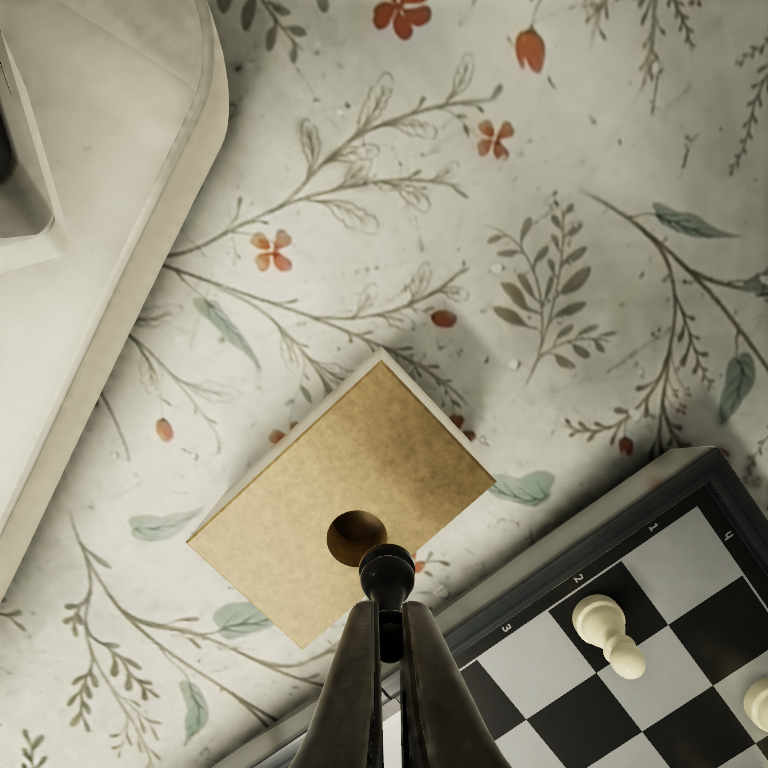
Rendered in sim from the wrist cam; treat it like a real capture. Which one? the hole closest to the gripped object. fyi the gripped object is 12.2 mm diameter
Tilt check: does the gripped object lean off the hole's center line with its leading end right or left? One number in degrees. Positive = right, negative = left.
-1

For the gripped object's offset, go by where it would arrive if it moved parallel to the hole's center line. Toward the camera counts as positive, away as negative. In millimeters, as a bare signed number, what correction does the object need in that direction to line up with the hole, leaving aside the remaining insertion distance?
-5.4

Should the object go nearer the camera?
No

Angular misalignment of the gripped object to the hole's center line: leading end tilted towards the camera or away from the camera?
Towards

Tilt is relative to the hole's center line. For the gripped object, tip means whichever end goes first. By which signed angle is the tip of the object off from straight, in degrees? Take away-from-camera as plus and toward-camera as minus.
-10°

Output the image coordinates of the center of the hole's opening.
[357, 539]

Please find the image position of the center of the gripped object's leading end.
[386, 565]

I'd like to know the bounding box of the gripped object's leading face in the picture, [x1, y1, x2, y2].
[359, 542, 414, 587]

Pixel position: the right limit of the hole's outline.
[387, 539]

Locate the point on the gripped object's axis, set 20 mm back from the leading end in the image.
[389, 639]

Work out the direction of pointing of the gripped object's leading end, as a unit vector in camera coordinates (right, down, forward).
[-0.02, -0.33, 0.94]

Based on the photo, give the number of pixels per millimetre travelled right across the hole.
3.8

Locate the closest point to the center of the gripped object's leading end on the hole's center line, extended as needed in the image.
[352, 587]

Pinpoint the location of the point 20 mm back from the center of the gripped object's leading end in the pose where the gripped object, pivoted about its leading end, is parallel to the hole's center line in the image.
[388, 623]

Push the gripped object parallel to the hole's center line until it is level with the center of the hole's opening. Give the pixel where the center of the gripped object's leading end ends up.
[385, 520]

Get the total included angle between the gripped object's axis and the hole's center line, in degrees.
10°
